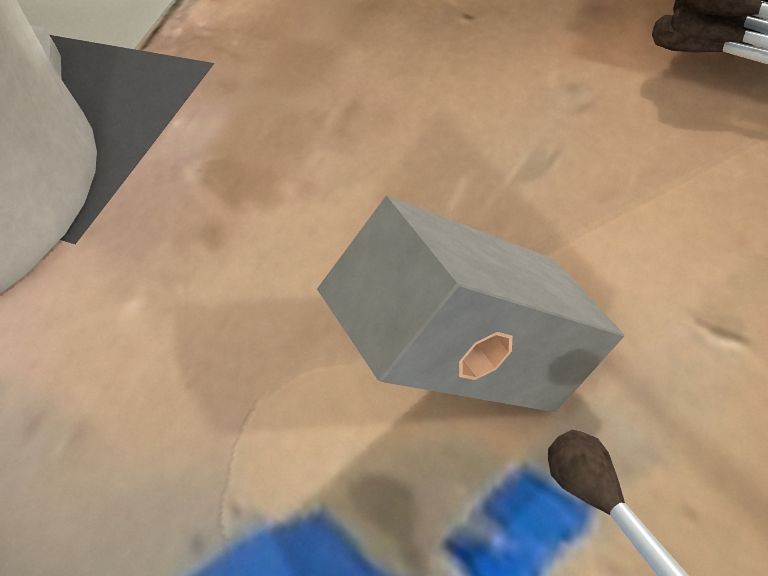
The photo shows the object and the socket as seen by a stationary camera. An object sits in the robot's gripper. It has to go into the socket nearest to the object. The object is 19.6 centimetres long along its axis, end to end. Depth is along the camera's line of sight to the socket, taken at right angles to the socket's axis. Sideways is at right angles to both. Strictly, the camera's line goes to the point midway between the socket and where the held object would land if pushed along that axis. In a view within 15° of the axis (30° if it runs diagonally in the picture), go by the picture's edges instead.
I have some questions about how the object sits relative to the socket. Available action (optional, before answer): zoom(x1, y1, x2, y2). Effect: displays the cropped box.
zoom(320, 186, 710, 576)
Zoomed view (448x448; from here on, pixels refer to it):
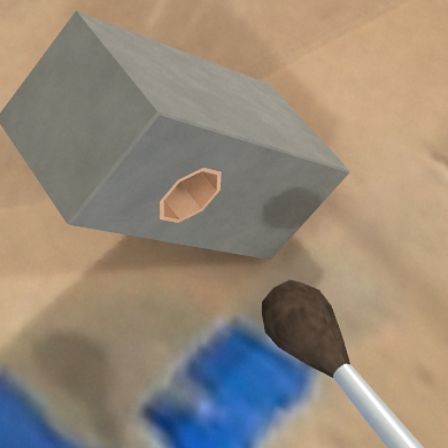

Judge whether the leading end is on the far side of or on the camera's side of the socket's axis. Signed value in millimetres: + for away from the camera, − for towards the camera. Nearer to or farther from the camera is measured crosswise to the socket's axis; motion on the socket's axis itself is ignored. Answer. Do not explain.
-4.0

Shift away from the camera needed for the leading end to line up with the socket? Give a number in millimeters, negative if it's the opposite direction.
+4.0

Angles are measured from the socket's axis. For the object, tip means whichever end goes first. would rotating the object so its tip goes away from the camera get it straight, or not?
no

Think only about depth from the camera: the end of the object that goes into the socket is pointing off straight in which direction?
Away from the camera

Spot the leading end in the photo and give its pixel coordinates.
(276, 292)

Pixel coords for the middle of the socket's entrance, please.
(190, 195)

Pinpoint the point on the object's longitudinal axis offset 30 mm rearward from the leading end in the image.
(378, 415)

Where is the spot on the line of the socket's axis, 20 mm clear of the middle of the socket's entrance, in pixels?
(245, 266)

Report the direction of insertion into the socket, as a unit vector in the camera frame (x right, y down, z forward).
[-0.47, -0.64, 0.60]

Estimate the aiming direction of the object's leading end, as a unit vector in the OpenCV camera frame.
[-0.45, -0.59, 0.67]

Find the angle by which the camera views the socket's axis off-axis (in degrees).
59.6 deg

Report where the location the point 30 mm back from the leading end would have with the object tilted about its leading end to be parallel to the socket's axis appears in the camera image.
(379, 422)

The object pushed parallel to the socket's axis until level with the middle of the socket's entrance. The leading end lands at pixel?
(190, 183)
